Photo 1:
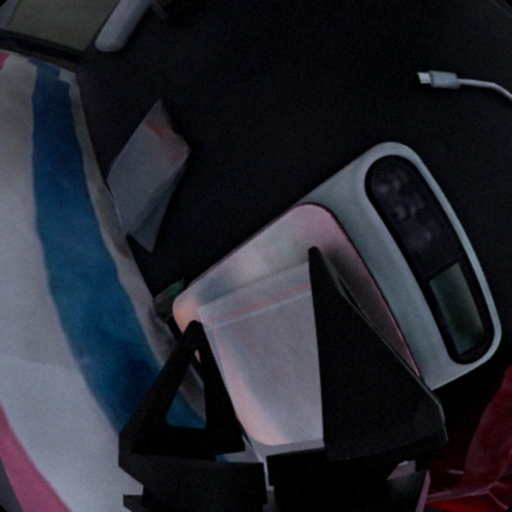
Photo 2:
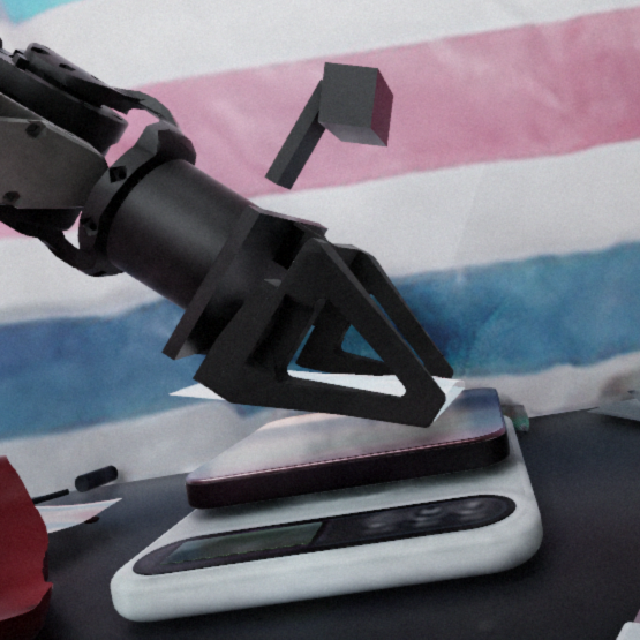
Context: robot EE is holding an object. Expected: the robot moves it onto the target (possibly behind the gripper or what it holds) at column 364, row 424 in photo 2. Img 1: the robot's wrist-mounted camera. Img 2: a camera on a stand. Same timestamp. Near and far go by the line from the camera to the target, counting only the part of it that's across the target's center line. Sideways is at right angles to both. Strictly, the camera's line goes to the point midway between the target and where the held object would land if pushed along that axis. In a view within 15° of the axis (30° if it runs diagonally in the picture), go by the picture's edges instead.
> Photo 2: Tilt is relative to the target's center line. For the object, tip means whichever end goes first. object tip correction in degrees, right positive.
13
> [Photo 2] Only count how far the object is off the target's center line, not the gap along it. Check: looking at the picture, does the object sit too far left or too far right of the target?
Too far left
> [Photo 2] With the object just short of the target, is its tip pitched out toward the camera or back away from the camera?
Back away from the camera
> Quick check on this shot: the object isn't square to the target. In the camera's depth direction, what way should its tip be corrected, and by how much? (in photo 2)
Toward the camera, 5°
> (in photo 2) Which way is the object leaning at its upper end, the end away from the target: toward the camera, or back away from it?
Toward the camera
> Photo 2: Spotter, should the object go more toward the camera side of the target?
No
